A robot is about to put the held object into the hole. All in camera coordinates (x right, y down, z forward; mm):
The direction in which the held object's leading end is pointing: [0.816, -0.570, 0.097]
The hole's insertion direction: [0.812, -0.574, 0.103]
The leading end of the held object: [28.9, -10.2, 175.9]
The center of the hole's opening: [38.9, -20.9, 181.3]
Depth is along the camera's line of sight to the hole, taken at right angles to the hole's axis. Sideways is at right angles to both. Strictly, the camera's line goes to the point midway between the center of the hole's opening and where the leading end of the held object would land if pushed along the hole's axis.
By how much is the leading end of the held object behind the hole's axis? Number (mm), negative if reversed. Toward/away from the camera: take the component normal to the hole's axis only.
-3.7

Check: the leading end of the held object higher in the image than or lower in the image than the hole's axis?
Lower

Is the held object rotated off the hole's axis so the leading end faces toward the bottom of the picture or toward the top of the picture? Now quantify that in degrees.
0°
